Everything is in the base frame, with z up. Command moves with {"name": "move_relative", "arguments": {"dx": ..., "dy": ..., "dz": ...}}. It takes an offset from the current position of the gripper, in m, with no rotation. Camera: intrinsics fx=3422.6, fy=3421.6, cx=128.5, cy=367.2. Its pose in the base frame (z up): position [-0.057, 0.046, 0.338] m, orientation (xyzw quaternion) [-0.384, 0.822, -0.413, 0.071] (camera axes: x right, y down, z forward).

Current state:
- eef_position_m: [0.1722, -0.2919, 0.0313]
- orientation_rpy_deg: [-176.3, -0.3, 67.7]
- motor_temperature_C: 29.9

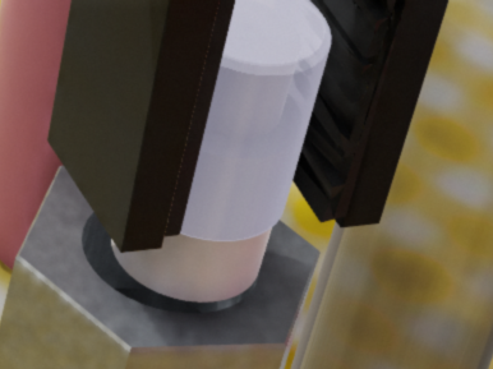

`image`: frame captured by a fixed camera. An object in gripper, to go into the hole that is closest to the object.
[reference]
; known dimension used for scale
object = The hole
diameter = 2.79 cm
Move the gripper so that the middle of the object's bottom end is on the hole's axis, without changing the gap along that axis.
{"name": "move_relative", "arguments": {"dx": 0.0032, "dy": -0.0009, "dz": 0.0000}}

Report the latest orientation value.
[-176.3, -0.3, 67.7]
